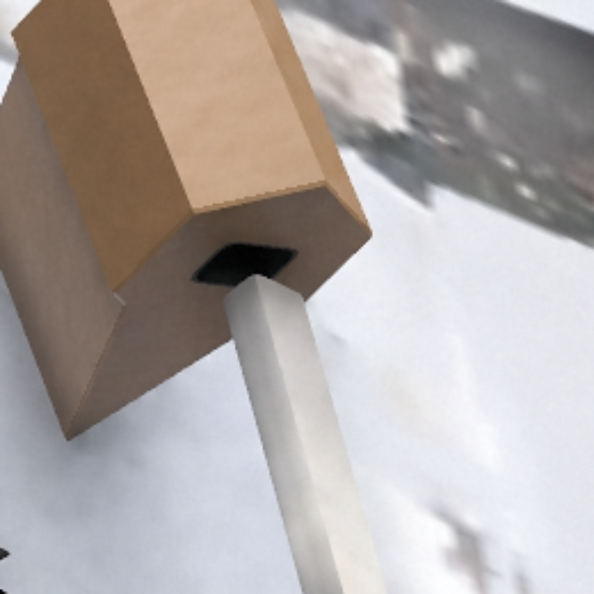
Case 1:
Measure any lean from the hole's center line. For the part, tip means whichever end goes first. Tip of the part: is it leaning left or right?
Right.
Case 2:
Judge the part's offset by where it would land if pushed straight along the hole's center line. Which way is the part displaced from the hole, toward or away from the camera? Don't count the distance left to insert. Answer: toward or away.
away
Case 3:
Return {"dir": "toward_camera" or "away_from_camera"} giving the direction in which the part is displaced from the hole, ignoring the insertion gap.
{"dir": "away_from_camera"}
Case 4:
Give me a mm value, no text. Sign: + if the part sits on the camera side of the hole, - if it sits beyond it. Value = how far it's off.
-1.6
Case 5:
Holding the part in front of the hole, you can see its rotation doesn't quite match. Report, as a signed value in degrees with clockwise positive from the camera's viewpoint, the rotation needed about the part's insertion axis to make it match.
-11.2 degrees
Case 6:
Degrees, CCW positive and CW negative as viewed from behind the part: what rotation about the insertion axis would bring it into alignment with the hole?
11.2°
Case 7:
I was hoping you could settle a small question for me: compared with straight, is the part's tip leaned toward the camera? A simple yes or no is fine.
No
